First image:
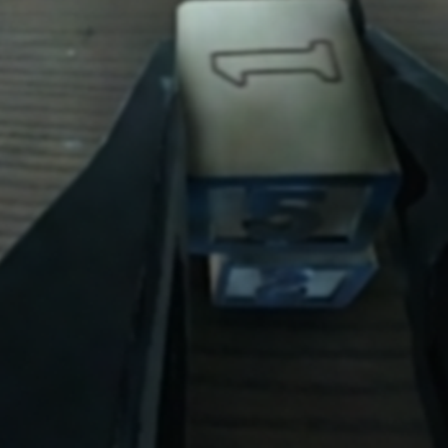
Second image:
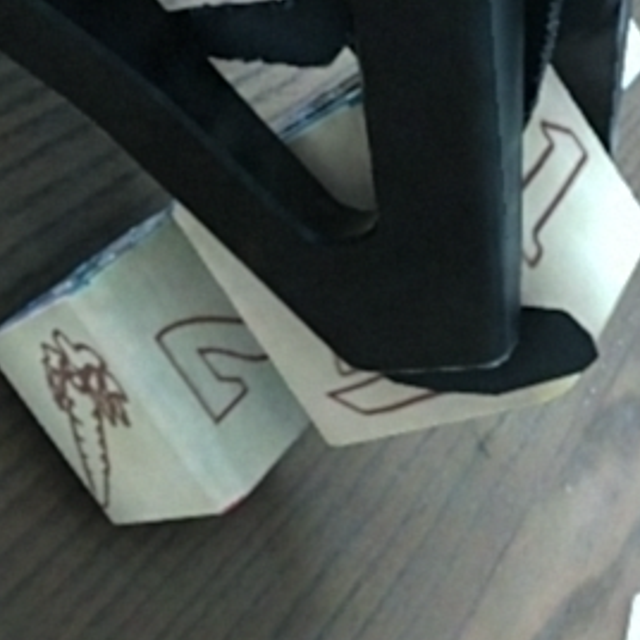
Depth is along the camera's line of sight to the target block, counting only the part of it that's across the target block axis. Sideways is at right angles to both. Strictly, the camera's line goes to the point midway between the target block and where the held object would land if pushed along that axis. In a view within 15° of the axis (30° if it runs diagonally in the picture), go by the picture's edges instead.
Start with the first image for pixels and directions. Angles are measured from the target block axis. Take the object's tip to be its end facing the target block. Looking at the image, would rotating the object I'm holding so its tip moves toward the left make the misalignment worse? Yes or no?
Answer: No
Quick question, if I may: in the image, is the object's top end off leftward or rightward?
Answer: It is off 4° leftward.
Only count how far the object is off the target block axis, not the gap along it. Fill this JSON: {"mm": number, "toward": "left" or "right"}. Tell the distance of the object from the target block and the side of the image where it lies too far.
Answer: {"mm": 5, "toward": "left"}
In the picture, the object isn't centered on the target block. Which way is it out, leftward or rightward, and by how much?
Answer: Leftward, 5 mm
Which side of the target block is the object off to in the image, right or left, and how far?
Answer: Left, 5 mm
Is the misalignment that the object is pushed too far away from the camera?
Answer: No
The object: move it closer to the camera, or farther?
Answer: Farther
